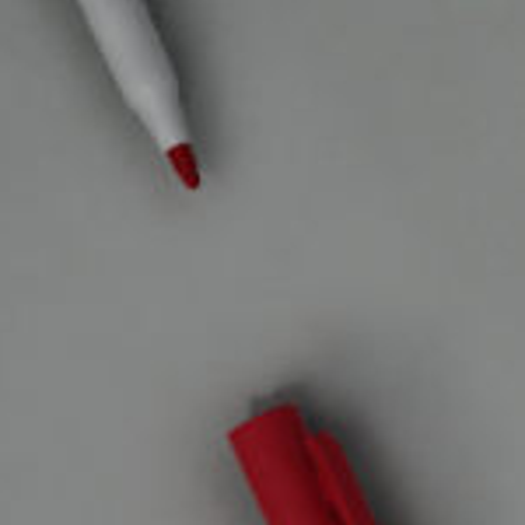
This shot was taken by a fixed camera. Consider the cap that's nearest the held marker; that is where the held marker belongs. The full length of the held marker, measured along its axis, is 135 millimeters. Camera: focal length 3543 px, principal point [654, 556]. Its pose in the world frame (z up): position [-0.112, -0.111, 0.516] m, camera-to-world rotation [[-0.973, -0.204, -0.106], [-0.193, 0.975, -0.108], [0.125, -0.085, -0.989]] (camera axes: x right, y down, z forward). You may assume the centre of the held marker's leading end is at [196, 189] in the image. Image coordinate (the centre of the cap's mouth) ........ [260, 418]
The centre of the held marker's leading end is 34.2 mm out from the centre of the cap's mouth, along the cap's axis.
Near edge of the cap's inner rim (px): [258, 415]
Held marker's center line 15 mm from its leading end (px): [152, 93]
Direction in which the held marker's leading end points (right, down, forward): [0.41, 0.91, 0.01]
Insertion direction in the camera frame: [0.43, 0.90, -0.03]
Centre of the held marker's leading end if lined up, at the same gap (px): [158, 202]
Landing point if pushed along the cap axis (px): [297, 404]
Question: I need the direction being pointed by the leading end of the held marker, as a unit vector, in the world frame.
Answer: [-0.59, 0.81, -0.03]
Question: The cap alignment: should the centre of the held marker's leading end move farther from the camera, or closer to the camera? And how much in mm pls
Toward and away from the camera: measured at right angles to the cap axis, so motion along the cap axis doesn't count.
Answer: Can't tell exactly from this view: probably between 18.0 mm closer and 1.0 mm farther. A closer look or another angle would help.
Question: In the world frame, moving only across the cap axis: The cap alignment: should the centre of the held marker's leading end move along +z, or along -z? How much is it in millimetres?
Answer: Unclear from this view: probably between 3.0 mm -z and 13.0 mm +z. A closer look or another angle would help.
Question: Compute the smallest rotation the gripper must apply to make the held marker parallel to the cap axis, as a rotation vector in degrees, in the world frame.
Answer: [2, 1, 1]
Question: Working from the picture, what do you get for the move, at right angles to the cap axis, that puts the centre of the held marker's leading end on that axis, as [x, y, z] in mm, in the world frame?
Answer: [4.7, 3.5, 2.9]
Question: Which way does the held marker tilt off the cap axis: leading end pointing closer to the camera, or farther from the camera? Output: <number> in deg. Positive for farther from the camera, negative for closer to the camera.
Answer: 2
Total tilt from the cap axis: 2 deg
